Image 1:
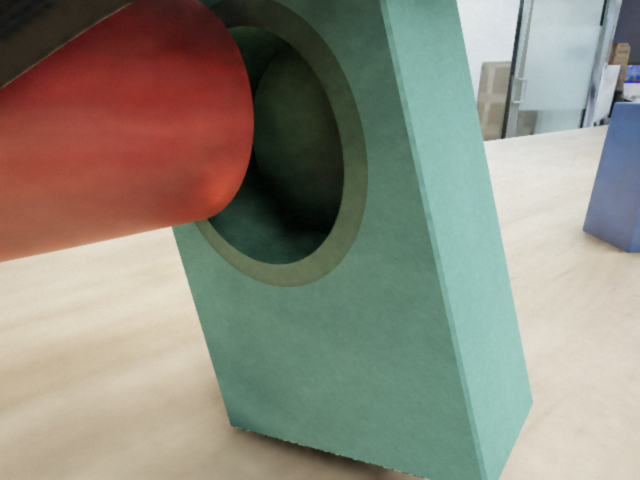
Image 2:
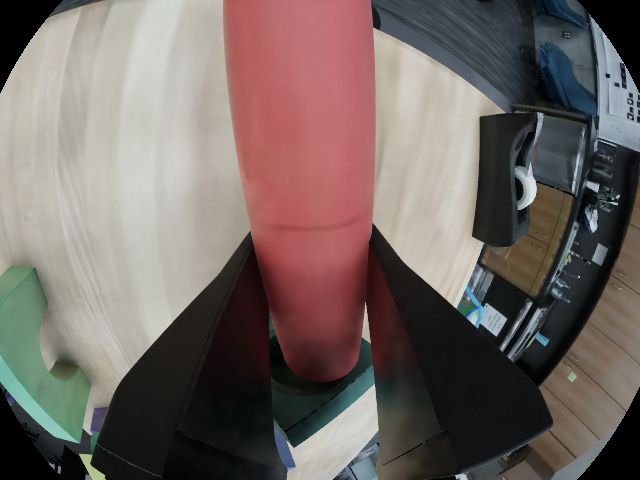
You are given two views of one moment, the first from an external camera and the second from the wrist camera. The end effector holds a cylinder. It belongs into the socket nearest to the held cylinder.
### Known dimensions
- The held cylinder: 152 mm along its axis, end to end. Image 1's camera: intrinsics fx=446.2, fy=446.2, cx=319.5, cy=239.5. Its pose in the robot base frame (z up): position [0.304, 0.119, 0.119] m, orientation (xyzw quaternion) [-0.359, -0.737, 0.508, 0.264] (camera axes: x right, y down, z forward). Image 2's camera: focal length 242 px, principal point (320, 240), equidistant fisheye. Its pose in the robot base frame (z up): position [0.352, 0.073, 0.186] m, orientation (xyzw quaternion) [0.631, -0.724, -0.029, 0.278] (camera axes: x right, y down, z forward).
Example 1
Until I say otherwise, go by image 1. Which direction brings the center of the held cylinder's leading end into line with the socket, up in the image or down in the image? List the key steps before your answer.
Leading end at (179, 114), socket at (250, 153)
Gap along the axis ≈ 8.6 mm
Pushed straight in, it lands at (216, 112)
Its miss has a component of 44.4 px up in the image
Scale that way ≈ 5.38 px/mm
Offset = 44.4 / 5.38 = 8.3 mm
Final answer: down
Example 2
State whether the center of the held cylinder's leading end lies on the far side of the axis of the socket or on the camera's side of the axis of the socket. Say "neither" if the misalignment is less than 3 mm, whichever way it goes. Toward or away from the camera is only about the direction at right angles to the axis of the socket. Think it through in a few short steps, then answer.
Image 1: leading end at (179, 114), socket at (250, 153)
Image 2: leading end at (320, 349), socket at (301, 355)
Let g be the gap along the axis, d the offset away from image 1's camera, and s the offset downward in image 1
s ≈ -8.2 mm
In image 1 it looks 11.2 mm out along the axis: 0.72 g + 0.69 d + 0.05 s = 11.2
In image 2 it looks 10.1 mm across the axis (right is positive): 0.94 d - 0.34 s = 10.1
Solving: g = 8.7 mm, d = 7.8 mm
Final answer: far side
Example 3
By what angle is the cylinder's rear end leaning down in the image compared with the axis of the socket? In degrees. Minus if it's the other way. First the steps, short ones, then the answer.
Leading end at (179, 114)
20 mm back along its center line: (65, 109)
If it were straight, that would be at (65, 121)
The difference has a component of 11.8 px up in the image
At about 7.28 px/mm, that's 11.8 / 7.28 = 1.6 mm
Its rear end leans asin(1.6 / 20) = 5° that way, so its leading end points down in the image
Final answer: -5
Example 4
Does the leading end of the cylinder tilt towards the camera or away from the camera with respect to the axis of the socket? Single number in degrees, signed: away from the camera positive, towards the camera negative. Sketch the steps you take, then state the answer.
If it were straight, the cylinder would be seen about 54° from end-on
It's seen about 52° from end-on
Its rear end leans 54 - 52 = 2° towards the camera, so its leading end points away from the camera
Final answer: 2
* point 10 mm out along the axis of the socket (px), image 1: (208, 159)
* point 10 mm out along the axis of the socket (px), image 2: (299, 343)
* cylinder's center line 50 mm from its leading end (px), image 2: (314, 274)
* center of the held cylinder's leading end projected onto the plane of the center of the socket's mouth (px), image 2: (321, 359)
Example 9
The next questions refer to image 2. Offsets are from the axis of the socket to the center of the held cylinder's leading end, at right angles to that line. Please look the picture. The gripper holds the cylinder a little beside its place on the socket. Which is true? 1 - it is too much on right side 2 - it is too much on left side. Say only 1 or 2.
1
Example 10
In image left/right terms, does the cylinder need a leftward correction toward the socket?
Yes
